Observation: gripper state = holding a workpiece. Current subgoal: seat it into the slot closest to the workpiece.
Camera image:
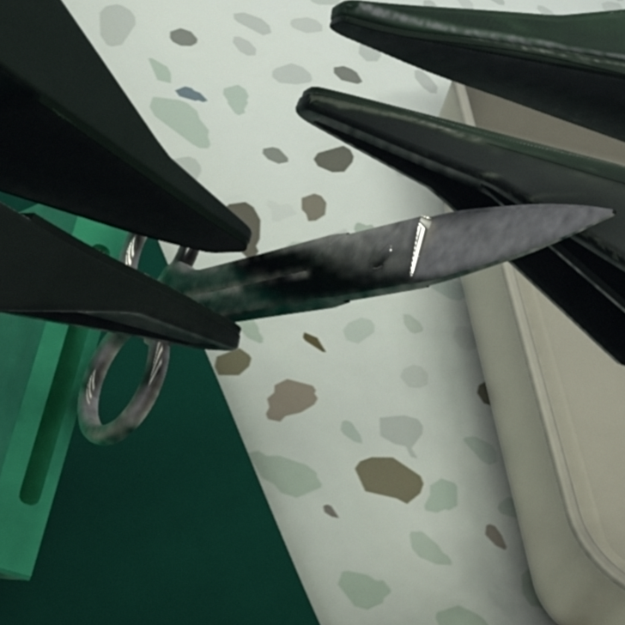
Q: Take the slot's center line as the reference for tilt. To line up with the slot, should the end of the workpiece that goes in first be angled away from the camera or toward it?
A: away
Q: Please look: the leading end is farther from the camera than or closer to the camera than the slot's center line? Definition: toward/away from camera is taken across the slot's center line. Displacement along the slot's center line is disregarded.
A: farther
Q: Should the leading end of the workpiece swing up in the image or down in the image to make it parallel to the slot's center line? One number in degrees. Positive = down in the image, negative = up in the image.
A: 1
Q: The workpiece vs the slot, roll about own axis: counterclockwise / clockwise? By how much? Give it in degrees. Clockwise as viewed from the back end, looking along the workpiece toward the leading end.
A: clockwise, 1°
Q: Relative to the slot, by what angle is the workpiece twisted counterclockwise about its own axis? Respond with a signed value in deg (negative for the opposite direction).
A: -1
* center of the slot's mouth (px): (66, 371)
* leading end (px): (106, 318)
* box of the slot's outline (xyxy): [16, 241, 112, 507]
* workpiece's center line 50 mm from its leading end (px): (242, 289)
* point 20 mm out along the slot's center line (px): (108, 362)
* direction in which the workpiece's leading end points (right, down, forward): [-0.61, 0.15, 0.78]
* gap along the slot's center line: 5 mm
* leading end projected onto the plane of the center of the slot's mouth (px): (95, 321)
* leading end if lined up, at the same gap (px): (76, 368)
